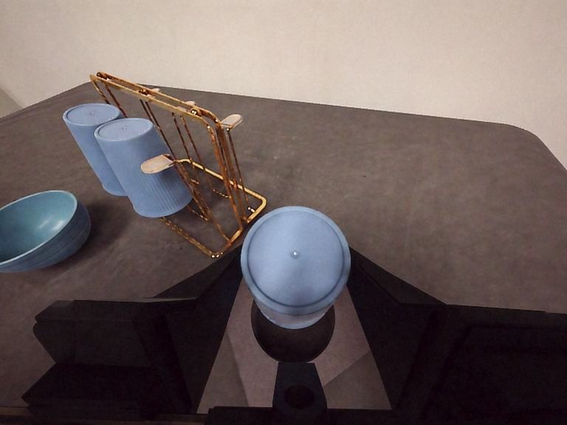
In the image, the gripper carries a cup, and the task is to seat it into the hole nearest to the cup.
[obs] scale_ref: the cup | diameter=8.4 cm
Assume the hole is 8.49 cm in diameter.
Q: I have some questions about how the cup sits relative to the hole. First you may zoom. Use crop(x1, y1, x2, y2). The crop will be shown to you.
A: crop(180, 155, 450, 425)
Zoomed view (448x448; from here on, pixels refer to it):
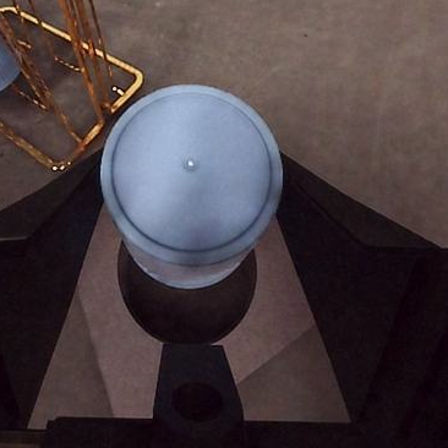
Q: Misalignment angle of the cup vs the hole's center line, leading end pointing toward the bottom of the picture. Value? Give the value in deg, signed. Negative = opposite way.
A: -10
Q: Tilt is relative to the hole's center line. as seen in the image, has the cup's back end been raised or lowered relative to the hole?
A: it's been lowered.
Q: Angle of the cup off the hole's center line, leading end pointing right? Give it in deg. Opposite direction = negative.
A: 1
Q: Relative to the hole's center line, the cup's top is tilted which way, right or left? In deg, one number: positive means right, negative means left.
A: -1
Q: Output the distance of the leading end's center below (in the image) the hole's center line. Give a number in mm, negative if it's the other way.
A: -25.2
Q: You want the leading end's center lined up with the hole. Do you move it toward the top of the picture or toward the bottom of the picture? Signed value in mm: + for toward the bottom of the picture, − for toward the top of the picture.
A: 25.2
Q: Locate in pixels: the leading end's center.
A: [187, 208]
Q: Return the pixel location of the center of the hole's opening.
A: [186, 259]
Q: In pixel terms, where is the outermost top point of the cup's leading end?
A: [185, 143]
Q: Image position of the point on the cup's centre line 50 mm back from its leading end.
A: [187, 195]
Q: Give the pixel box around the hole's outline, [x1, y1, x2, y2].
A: [117, 191, 256, 348]
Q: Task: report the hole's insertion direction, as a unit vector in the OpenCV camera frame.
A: [0.02, 0.61, 0.80]
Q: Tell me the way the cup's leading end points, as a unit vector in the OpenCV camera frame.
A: [0.04, 0.45, 0.89]
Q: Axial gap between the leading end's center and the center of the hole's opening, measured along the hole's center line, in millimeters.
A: Unclear when looking along the axis: probably 14 to 36 mm. A look from the side would settle it.
